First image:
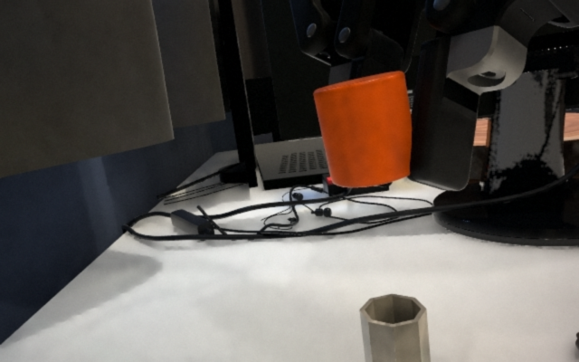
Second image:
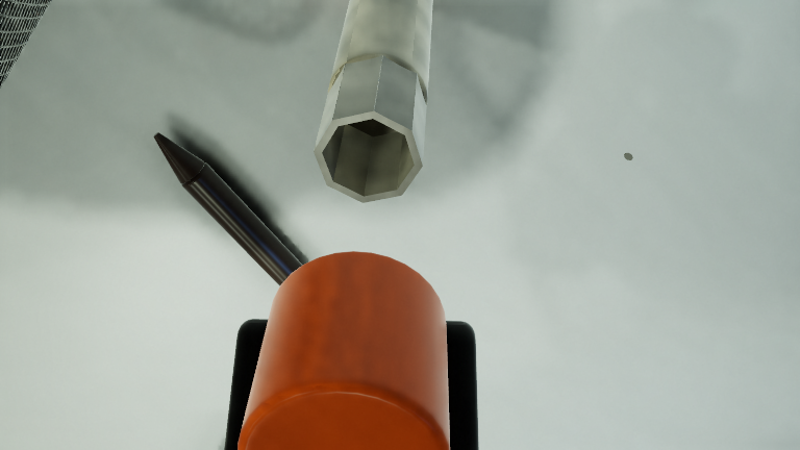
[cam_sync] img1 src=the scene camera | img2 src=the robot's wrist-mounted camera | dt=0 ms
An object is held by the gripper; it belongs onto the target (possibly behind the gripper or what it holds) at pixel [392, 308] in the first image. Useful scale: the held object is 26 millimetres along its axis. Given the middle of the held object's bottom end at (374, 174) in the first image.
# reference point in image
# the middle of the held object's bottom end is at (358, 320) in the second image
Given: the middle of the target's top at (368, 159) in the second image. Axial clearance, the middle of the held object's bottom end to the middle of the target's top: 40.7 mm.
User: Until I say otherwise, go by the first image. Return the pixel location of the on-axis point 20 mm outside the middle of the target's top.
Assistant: (386, 245)

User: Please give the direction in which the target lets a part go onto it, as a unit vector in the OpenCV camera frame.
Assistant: [0.13, 0.97, 0.21]

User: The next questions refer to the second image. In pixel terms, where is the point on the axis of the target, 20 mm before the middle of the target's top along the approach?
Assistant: (357, 227)

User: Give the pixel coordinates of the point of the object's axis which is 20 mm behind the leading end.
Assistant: (347, 424)

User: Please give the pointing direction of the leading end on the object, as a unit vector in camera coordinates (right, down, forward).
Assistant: [0.03, -0.53, 0.85]

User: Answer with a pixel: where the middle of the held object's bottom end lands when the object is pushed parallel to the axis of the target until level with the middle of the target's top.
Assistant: (381, 162)

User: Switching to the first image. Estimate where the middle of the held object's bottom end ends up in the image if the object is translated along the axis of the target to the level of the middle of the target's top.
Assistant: (387, 305)

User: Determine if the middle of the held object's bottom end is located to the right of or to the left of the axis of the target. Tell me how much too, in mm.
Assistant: left, 1.3 mm

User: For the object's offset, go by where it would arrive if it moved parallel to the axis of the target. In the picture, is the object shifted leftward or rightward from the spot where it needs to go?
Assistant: It's shifted leftward.

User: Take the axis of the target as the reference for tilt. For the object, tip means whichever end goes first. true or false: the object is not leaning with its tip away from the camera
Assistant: false

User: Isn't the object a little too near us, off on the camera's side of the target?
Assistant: No

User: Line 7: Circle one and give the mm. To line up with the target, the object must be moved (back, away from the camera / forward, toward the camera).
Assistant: Forward, toward the camera, 1.9 mm

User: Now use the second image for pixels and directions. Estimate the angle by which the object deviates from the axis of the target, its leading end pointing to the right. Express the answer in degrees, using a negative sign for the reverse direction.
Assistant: -1.3

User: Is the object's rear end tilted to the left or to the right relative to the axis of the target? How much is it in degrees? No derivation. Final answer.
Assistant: right, 1.3°
